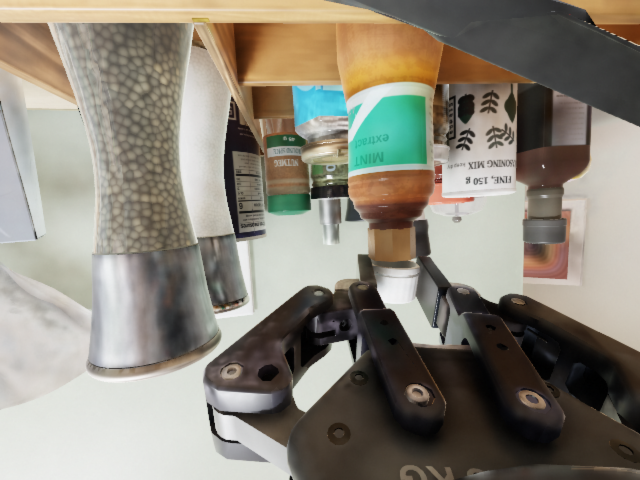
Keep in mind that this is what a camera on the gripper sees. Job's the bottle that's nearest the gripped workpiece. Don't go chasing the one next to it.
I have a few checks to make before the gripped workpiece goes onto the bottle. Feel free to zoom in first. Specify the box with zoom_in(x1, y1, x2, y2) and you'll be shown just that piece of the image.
zoom_in(340, 210, 440, 310)
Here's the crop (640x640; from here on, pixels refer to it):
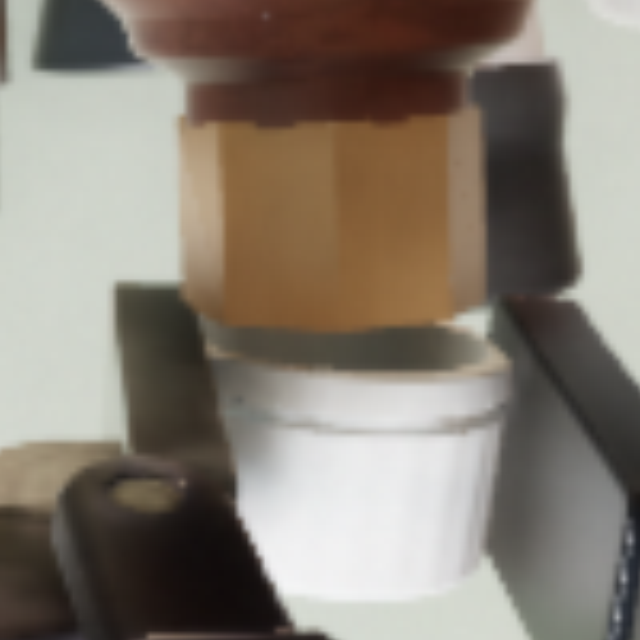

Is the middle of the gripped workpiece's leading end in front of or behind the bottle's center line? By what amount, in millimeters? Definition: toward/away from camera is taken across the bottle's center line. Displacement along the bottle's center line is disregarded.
Can't tell exactly from this view: somewhere between 1.0 mm behind and 15.0 mm behind. I'd look again from closer, or from another side.

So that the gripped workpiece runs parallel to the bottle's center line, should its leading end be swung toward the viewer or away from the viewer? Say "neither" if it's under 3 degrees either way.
neither

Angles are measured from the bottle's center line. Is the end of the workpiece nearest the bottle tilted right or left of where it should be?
right
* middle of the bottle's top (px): (331, 304)
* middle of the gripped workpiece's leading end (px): (335, 336)
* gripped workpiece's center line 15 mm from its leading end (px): (322, 501)
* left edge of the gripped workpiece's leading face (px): (161, 321)
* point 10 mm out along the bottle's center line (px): (334, 420)
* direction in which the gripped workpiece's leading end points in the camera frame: [0.04, -0.99, -0.15]
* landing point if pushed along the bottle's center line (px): (333, 293)
